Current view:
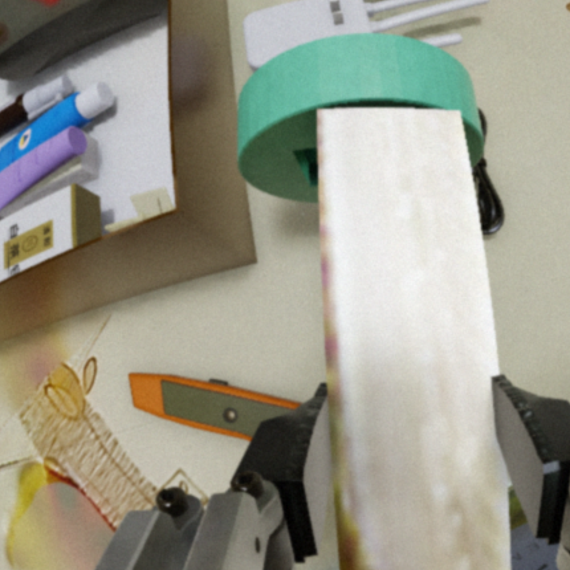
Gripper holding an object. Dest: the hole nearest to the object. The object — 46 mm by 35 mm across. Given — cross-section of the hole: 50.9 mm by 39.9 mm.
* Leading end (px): (384, 139)
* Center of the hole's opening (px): (361, 163)
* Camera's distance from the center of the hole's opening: 20.5 cm
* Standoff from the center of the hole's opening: 6 mm

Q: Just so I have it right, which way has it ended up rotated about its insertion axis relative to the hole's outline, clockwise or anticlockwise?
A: Clockwise

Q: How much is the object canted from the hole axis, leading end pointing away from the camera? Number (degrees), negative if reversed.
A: 9

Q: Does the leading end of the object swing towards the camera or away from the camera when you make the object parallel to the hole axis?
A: Towards

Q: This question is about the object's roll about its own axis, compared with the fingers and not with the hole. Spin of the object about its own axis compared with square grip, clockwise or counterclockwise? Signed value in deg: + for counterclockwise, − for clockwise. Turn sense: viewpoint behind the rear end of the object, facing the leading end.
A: -7

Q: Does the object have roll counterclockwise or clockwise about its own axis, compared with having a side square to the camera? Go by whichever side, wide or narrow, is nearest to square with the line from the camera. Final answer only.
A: Clockwise

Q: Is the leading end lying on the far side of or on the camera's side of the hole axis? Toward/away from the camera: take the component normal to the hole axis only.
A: Camera's side
